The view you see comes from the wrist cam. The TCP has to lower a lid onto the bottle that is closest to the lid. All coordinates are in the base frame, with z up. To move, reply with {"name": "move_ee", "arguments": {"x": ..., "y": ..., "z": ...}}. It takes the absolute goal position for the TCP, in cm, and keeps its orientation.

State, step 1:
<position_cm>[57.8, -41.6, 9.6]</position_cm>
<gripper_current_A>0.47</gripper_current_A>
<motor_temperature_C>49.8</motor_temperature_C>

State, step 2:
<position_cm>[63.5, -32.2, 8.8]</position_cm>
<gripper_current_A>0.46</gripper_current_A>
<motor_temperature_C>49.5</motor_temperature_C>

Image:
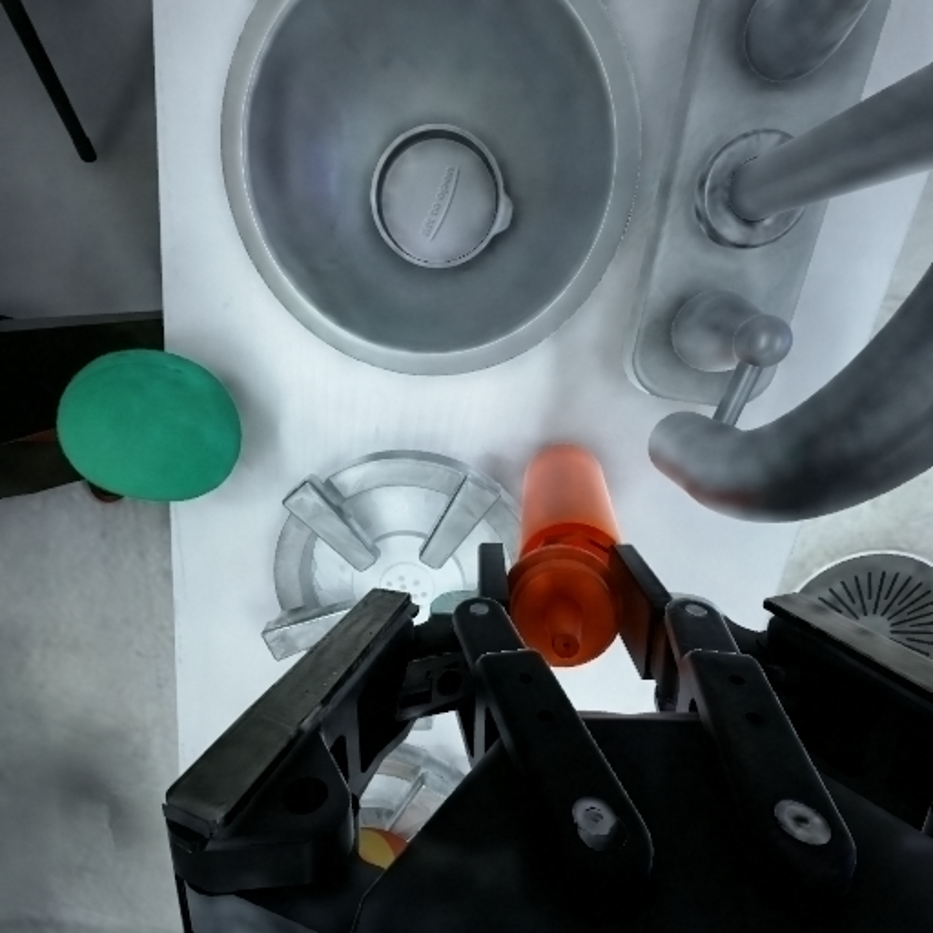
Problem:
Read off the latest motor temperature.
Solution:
49.5 C
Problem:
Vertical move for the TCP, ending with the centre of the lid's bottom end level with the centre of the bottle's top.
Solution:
{"name": "move_ee", "arguments": {"x": 63.5, "y": -32.2, "z": 7.4}}
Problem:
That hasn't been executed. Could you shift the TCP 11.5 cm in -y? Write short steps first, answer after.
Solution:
Now at [63.5, -32.2, 8.8]
Move by [0.0, -11.5, 0.0]
x: 63.5 + 0.0 = 63.5
y: -32.2 - 11.5 = -43.7
z: 8.8 + 0.0 = 8.8
So: {"name": "move_ee", "arguments": {"x": 63.5, "y": -43.7, "z": 8.8}}
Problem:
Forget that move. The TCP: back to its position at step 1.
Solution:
{"name": "move_ee", "arguments": {"x": 57.8, "y": -41.6, "z": 9.6}}
